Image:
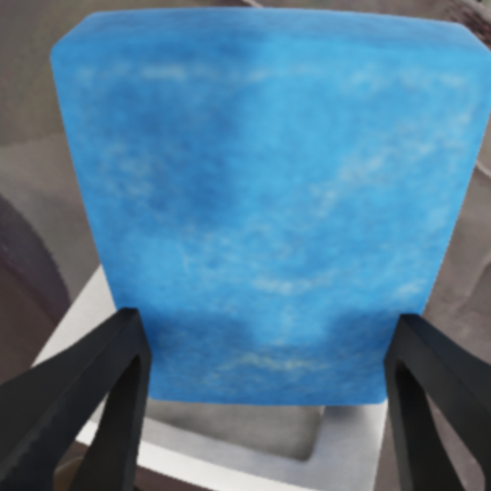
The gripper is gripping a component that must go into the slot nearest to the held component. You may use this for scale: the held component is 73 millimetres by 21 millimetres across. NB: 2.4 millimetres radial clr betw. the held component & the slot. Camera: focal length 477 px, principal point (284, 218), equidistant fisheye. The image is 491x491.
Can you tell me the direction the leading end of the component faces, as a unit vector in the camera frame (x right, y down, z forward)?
[-0.04, 0.76, 0.65]

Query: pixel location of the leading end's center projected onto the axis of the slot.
(198, 386)

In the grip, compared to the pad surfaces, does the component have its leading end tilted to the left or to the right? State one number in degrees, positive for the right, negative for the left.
0

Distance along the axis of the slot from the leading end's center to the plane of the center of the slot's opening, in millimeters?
7 mm

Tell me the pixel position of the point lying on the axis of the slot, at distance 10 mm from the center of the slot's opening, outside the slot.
(197, 382)

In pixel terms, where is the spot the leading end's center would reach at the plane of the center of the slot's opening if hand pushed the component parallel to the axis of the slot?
(267, 390)

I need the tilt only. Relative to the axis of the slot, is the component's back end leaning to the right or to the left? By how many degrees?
right, 1 degree

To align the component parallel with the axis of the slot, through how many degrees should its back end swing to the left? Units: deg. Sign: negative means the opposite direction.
1

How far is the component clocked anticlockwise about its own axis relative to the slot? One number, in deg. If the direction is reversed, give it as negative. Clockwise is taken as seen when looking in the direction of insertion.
15

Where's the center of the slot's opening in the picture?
(201, 397)

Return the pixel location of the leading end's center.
(267, 378)
